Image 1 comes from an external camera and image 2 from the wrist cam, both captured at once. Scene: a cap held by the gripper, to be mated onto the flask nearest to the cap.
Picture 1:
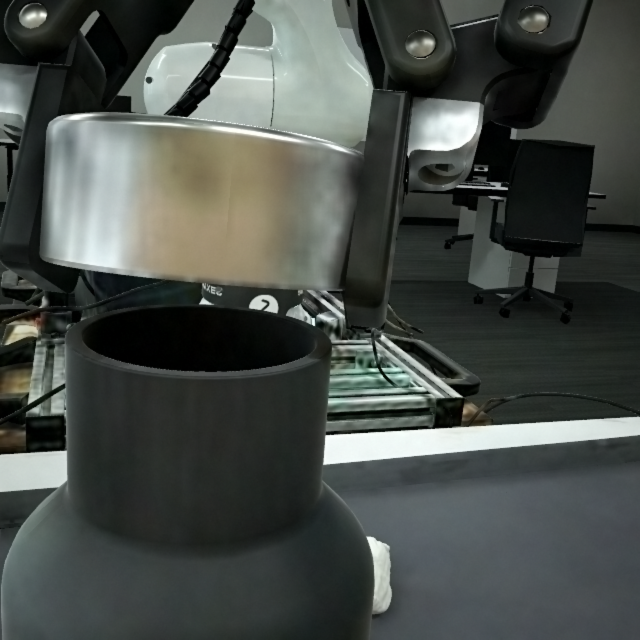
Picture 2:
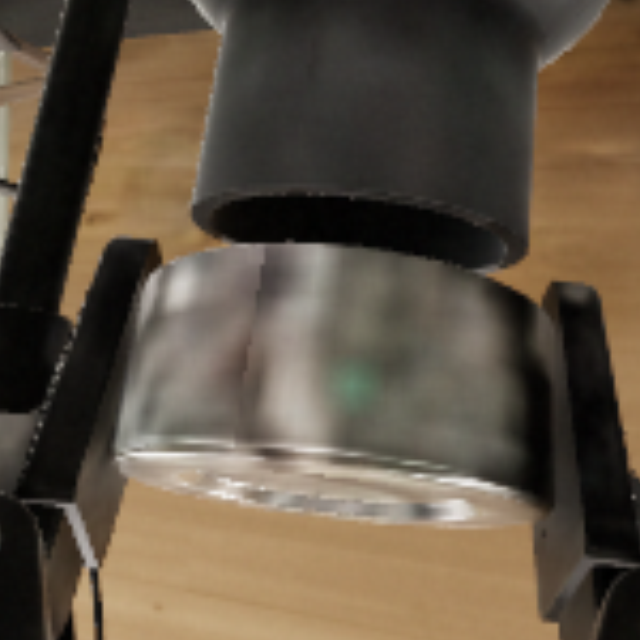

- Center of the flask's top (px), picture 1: x=202, y=334
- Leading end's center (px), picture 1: x=204, y=273
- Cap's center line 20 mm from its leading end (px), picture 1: x=213, y=161
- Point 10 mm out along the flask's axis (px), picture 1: x=204, y=281
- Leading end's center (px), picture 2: x=347, y=319
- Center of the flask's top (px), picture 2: x=356, y=240
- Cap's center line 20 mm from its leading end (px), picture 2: x=331, y=469
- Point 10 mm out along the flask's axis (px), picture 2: x=349, y=309
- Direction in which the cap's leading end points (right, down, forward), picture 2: [0.10, -0.89, 0.45]
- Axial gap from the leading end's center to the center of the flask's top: 11.4 mm
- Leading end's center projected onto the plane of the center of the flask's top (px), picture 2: x=356, y=240
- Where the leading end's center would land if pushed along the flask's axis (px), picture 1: x=202, y=333
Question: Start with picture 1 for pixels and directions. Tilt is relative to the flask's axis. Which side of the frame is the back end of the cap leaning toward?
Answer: Right
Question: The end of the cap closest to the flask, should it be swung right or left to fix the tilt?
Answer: It should be swung right.
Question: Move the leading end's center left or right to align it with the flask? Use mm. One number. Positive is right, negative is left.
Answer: 0.0
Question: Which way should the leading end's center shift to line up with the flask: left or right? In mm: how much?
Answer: 0.0 mm
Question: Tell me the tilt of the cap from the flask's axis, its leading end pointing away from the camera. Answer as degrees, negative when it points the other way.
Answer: -8.1
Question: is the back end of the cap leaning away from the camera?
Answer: yes
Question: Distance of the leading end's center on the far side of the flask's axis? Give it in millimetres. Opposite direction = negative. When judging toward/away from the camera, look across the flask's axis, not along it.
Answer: +0.3
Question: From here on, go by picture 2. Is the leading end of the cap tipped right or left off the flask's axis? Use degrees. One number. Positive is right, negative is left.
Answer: -0.5
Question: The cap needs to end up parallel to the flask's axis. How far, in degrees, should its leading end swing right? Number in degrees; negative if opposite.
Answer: +0.5
